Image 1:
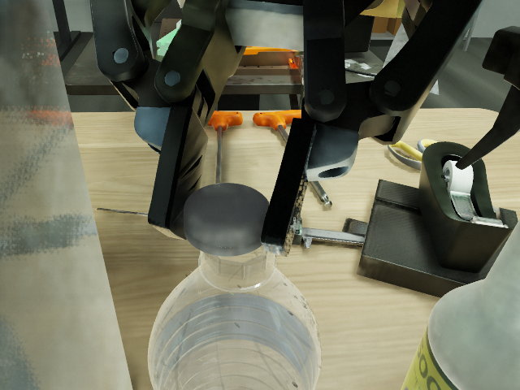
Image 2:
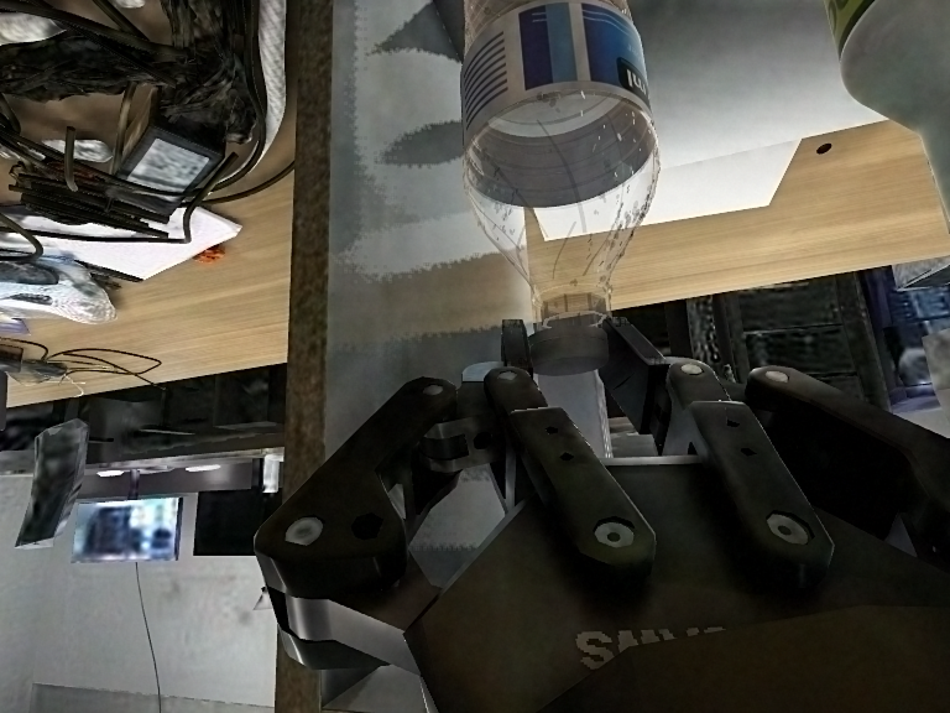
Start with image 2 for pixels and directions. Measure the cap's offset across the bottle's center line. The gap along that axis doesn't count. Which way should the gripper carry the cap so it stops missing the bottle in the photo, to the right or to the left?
It should carry it to the right.
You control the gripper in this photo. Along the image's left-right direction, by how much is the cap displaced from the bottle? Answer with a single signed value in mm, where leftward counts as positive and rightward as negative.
+3.4 mm
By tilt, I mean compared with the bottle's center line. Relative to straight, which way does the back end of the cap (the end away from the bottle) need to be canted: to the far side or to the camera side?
Far side
